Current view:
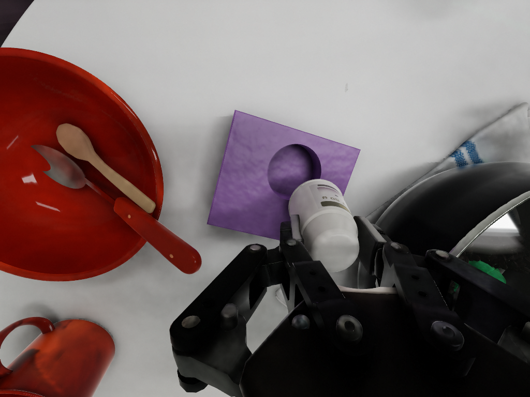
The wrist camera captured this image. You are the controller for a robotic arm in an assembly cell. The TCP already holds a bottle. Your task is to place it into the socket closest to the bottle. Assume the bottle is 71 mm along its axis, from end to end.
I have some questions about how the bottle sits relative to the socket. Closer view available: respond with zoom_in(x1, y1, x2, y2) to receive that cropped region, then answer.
zoom_in(230, 110, 430, 310)
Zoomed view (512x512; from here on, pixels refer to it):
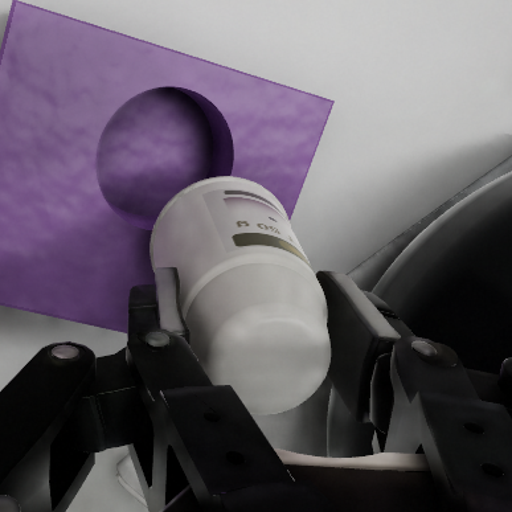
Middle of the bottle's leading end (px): x=219, y=244
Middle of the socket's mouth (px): x=165, y=161
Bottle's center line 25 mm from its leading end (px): x=232, y=277
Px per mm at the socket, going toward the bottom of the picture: 3.0
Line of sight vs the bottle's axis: 23.6°
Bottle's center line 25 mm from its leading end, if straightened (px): x=247, y=269
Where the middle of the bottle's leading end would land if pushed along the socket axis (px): x=207, y=233
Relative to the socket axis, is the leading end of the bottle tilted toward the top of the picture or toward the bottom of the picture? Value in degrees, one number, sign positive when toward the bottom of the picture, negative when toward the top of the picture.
-5.2
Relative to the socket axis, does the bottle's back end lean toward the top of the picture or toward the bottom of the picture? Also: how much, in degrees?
Down, 5.2°
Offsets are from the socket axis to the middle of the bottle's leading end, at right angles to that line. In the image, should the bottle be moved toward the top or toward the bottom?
Top
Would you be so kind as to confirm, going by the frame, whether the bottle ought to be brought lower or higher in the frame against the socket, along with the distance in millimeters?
Higher, 25.7 mm
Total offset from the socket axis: 30.1 mm
